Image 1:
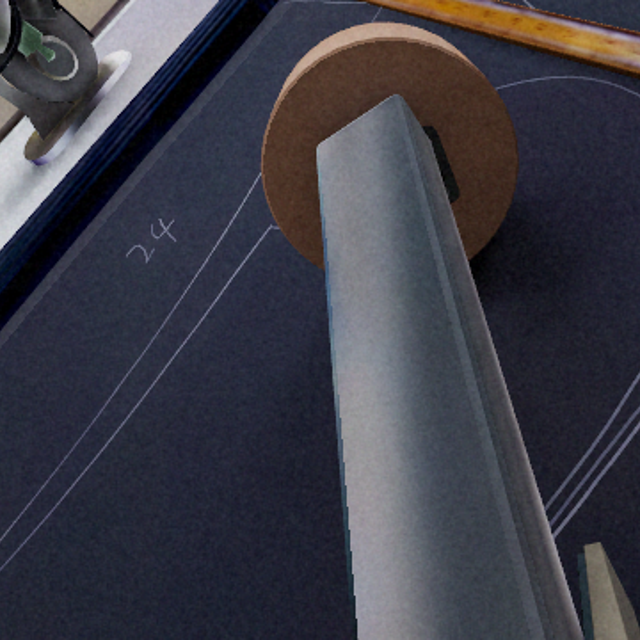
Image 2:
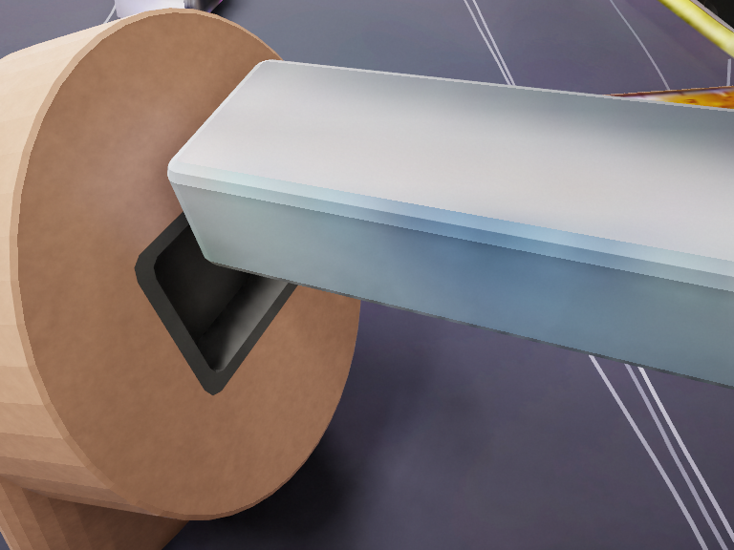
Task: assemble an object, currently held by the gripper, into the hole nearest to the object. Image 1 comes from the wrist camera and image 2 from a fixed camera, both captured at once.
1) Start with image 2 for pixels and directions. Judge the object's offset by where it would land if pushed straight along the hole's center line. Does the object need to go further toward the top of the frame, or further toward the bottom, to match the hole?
Further toward the bottom
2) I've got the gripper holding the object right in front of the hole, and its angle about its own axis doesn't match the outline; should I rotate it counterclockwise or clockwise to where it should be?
Rotate it 9° clockwise.
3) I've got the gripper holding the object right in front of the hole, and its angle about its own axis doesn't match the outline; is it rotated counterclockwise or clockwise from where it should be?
It's rotated 9° counterclockwise from where it should be.
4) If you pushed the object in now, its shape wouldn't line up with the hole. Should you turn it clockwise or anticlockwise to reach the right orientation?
Turn it clockwise.
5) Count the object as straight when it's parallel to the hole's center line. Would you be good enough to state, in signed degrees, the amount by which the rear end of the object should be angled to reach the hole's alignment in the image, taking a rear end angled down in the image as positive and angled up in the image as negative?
-15°
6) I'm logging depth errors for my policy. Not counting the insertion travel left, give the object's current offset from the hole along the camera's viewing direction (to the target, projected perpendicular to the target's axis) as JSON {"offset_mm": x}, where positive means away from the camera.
{"offset_mm": -11.6}
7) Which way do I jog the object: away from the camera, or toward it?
away
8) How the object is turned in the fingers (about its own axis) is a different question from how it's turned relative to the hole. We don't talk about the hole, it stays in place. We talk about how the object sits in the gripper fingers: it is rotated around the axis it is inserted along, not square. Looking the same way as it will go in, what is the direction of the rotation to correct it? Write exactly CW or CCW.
CCW
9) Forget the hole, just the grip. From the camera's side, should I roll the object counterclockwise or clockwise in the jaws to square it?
counterclockwise
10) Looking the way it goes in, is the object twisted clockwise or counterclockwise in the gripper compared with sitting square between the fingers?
It's twisted clockwise in the gripper.
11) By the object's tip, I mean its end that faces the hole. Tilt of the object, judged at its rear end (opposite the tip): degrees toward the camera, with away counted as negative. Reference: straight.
-5°
